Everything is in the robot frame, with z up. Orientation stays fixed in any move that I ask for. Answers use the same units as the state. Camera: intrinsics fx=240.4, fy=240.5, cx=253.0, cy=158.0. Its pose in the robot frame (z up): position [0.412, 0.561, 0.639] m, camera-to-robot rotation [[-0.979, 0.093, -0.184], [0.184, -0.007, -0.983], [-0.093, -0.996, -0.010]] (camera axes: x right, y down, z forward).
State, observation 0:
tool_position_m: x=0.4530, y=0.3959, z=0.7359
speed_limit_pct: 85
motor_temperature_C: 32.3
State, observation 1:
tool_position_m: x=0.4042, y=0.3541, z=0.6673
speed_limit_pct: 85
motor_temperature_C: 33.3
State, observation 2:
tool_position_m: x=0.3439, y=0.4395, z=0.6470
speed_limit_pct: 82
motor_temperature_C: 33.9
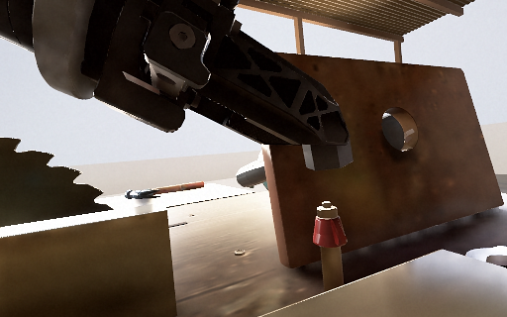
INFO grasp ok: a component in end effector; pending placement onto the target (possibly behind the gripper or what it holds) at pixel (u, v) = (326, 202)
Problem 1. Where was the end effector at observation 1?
x=0.4042, y=0.3541, z=0.6673
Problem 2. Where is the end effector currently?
x=0.3439, y=0.4395, z=0.6470
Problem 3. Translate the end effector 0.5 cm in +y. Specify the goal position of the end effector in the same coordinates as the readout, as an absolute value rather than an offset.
x=0.3439, y=0.4445, z=0.6470
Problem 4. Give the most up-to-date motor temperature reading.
33.9 C
